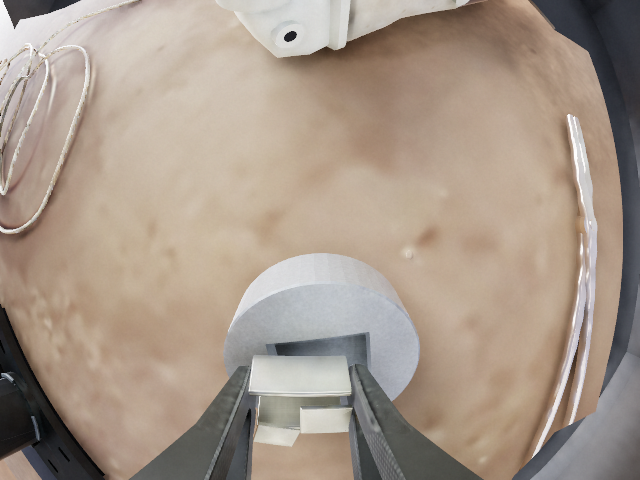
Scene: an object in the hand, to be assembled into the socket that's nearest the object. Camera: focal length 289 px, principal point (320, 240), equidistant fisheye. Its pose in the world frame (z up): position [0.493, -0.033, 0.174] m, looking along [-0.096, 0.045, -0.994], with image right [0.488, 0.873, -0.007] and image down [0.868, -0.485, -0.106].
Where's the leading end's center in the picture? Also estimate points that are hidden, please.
(299, 373)
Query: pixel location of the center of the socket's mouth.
(322, 370)
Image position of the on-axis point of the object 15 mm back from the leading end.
(299, 406)
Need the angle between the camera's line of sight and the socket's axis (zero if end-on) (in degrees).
44
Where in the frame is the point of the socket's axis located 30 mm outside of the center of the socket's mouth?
(326, 434)
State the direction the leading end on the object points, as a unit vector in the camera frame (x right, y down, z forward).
[-0.06, -0.45, 0.89]
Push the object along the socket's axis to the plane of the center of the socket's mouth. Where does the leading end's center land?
(299, 369)
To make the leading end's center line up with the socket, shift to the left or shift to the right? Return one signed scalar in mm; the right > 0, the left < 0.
+8.8
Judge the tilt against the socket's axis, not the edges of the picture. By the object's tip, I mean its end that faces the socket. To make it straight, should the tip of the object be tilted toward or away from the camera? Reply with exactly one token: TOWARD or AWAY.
AWAY
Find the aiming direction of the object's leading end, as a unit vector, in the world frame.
[-0.50, 0.21, -0.84]
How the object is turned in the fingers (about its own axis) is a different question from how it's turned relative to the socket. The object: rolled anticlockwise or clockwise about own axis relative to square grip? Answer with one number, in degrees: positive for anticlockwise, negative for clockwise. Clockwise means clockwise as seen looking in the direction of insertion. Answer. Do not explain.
0
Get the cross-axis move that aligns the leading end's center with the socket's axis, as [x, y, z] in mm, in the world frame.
[4.7, 7.4, -0.5]
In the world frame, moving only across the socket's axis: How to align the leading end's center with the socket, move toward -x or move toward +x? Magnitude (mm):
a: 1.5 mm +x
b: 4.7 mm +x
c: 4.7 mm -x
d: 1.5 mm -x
b
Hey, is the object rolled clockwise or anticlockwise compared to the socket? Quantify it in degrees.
10 degrees clockwise
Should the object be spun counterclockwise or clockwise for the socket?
Counterclockwise
